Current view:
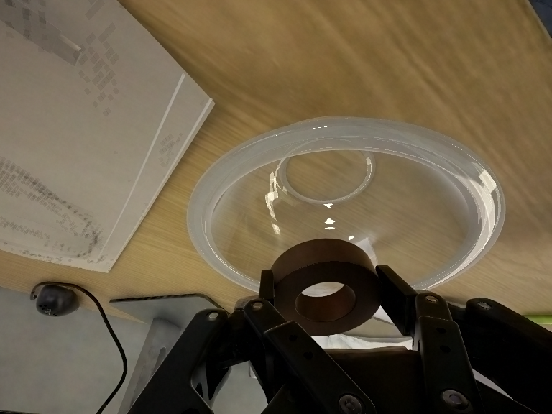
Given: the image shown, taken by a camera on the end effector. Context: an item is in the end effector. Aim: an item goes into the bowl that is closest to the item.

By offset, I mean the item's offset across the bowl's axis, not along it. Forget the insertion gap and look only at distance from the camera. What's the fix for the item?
Move it toward the camera.
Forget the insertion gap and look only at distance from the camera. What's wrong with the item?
Too far from the camera.
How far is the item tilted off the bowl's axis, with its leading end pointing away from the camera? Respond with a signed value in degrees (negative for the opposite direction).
16
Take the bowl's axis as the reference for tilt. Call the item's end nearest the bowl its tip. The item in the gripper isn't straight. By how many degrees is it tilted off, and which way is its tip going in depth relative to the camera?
16°, tip away from the camera
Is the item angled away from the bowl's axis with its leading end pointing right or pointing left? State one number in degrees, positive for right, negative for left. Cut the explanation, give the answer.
-9
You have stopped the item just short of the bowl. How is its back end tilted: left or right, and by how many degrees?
Right, 9°
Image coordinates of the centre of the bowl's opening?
[330, 252]
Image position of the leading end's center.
[320, 278]
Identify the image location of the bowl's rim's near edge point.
[329, 148]
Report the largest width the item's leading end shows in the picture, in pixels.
105 px
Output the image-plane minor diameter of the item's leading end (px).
73 px
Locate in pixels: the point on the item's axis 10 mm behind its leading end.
[323, 290]
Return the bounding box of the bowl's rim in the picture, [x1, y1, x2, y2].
[202, 148, 482, 302]
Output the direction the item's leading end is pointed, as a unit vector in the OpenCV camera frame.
[-0.03, -0.54, 0.84]
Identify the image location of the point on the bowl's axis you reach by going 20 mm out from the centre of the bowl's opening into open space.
[331, 282]
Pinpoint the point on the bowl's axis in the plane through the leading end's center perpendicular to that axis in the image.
[331, 269]
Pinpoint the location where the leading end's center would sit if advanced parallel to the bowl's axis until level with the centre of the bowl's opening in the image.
[319, 261]
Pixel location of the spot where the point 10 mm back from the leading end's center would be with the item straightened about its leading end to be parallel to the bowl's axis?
[320, 293]
